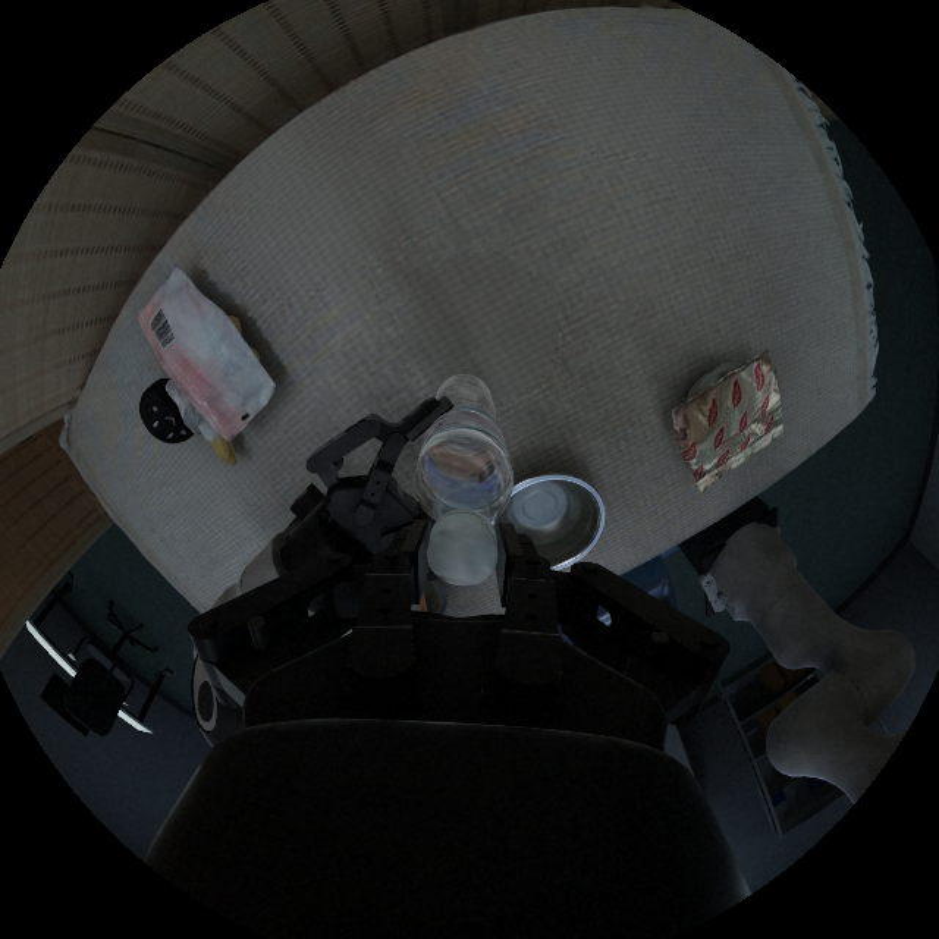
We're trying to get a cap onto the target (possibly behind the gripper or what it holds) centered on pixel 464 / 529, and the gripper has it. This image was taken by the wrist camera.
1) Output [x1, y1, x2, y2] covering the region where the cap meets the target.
[360, 460, 510, 610]
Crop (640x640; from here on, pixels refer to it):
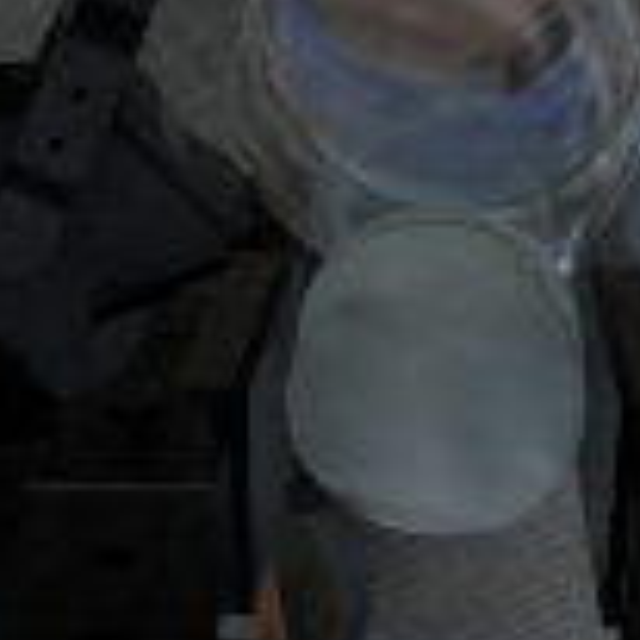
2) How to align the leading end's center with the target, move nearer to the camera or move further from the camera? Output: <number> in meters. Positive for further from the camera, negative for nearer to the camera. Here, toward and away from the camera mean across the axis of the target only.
-0.0021
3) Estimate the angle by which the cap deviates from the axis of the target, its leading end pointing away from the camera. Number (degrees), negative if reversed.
10.1
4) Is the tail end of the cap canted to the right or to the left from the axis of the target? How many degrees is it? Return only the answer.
left, 2.5°
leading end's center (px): (439, 337)
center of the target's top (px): (444, 293)
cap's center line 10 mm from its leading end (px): (436, 385)
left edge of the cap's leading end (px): (297, 335)
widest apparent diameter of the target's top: 228 px
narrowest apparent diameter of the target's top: 181 px
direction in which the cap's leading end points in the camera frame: [0.02, -0.30, 0.95]
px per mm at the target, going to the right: 9.1
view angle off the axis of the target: 37.1°
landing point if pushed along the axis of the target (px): (439, 308)
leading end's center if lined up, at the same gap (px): (444, 322)
